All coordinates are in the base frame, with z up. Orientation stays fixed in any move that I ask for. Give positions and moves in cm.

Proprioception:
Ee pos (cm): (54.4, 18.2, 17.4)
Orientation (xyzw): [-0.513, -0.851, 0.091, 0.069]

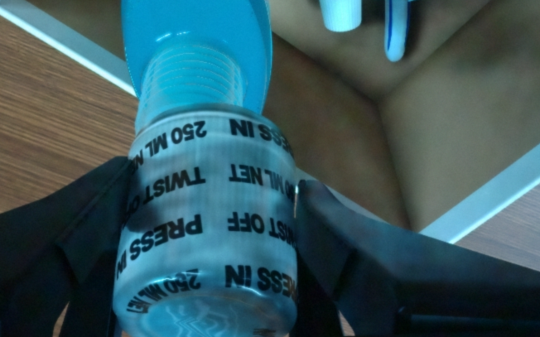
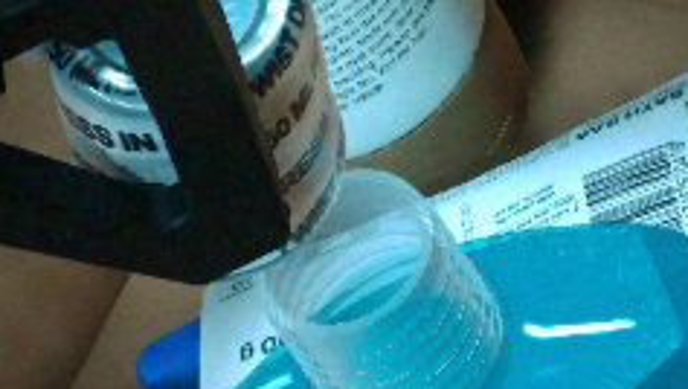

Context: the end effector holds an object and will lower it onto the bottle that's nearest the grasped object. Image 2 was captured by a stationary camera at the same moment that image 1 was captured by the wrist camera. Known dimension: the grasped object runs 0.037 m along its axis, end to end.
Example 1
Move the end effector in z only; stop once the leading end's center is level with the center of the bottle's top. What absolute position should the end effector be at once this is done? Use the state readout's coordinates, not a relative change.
(54.4, 18.2, 16.0)
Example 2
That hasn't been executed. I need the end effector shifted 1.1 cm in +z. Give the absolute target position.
(54.4, 18.2, 18.5)
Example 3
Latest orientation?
[-0.513, -0.851, 0.091, 0.069]
